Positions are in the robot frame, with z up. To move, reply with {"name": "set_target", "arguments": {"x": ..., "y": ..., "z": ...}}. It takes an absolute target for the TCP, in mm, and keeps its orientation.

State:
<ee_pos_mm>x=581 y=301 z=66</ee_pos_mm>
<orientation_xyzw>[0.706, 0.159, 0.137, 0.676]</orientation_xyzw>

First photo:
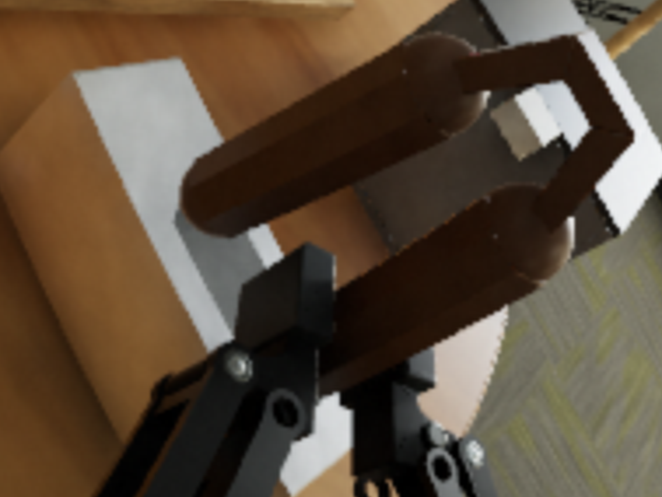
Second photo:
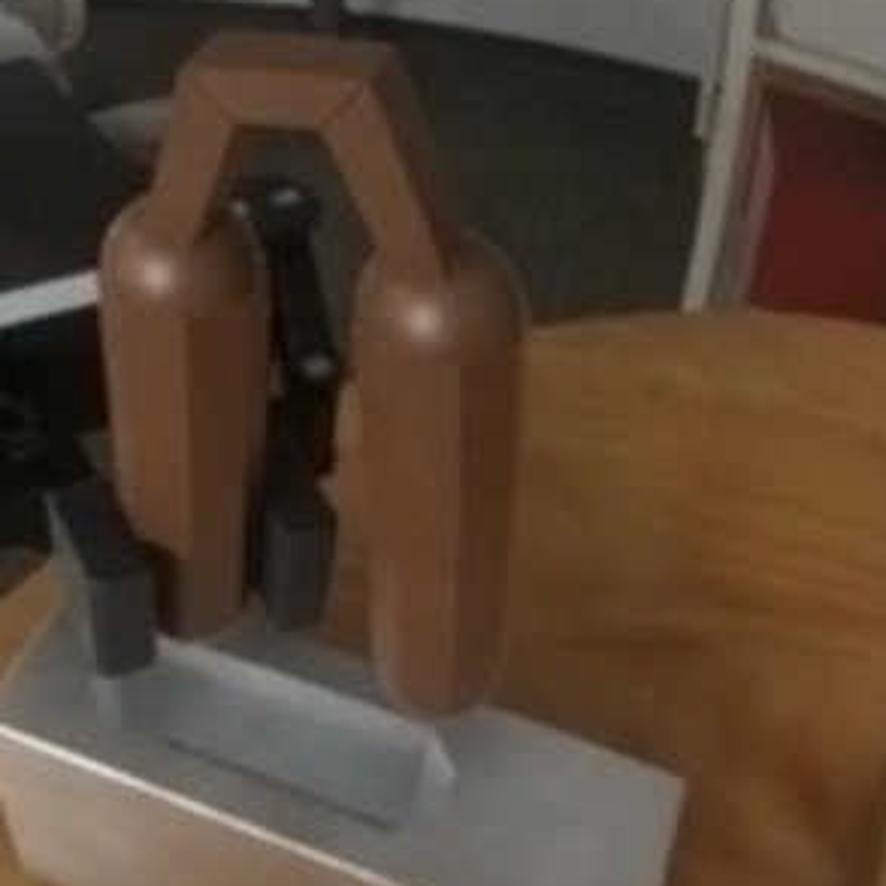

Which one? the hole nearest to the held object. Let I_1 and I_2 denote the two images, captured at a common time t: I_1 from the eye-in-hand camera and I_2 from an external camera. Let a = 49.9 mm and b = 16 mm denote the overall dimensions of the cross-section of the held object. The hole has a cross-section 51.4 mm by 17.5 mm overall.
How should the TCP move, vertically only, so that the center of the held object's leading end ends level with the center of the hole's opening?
{"name": "set_target", "arguments": {"x": 581, "y": 301, "z": 59}}
